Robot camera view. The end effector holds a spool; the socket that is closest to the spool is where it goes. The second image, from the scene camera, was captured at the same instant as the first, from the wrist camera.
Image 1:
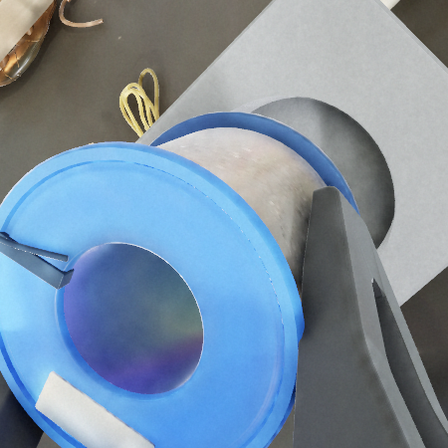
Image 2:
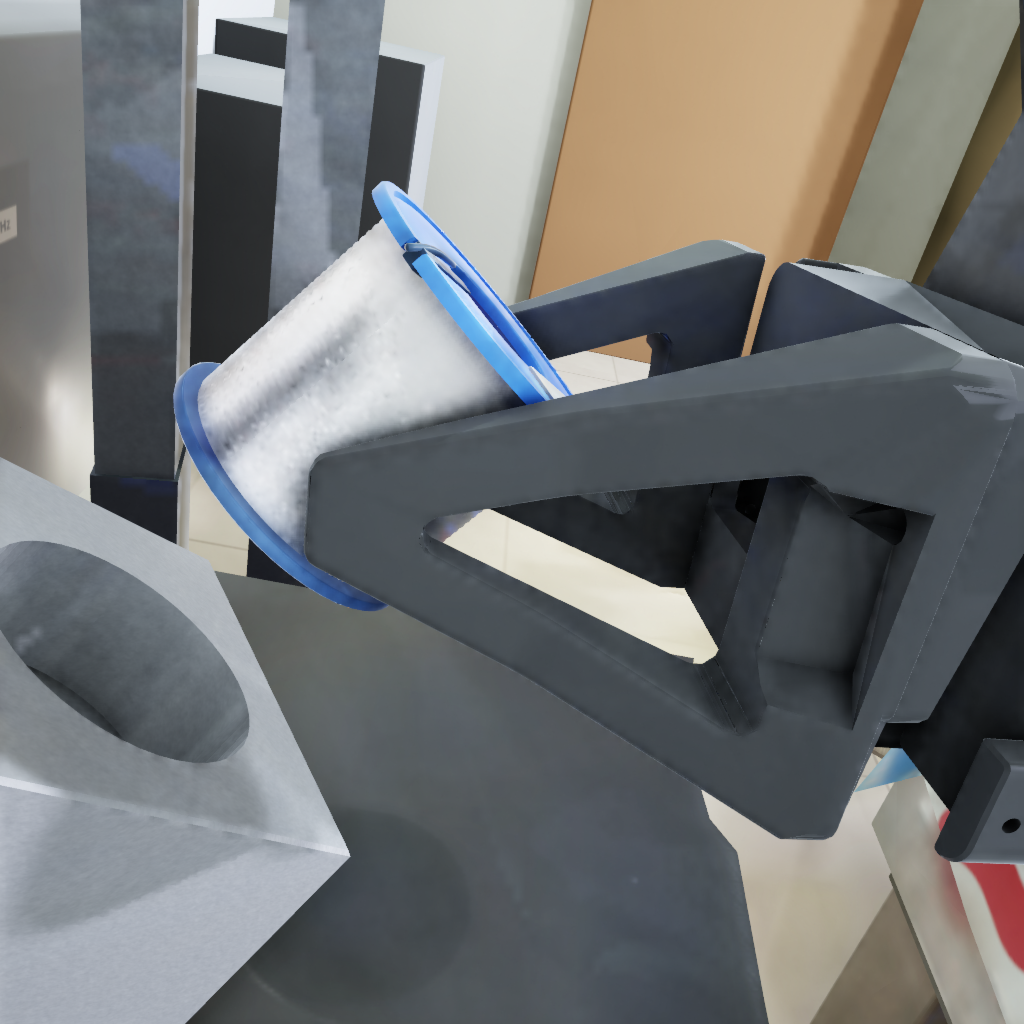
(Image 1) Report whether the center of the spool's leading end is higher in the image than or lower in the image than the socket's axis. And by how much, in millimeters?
2.2 mm lower

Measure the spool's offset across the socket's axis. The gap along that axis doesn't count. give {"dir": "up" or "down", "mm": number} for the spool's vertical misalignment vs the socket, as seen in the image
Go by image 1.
{"dir": "down", "mm": 2.2}

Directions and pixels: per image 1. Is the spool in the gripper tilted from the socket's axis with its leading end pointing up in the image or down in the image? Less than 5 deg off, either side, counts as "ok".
up

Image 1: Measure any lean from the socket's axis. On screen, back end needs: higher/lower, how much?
Higher, 7°

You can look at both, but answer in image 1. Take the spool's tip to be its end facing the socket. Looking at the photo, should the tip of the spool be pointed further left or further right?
It should be pointed further left.

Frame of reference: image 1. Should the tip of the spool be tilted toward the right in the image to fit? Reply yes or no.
no

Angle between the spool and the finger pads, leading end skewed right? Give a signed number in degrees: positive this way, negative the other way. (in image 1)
+1

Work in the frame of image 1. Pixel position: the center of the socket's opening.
[284, 203]

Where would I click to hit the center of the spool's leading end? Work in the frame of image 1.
[236, 239]

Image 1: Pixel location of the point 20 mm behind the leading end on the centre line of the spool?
[191, 273]

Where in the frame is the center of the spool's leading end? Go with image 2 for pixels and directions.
[294, 488]

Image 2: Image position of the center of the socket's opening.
[129, 646]

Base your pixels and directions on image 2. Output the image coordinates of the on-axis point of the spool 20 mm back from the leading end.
[389, 408]

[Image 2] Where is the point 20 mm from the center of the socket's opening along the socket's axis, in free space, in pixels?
[211, 558]

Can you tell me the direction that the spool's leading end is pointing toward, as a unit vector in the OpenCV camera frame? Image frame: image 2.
[-0.77, 0.60, 0.21]

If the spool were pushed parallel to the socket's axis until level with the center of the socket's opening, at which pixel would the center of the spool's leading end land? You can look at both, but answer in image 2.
[132, 660]

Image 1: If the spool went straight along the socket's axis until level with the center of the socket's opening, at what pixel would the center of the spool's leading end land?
[272, 212]

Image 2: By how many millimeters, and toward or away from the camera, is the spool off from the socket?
3.0 mm toward the camera.

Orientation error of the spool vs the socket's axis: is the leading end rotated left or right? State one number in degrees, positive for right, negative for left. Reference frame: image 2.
-6
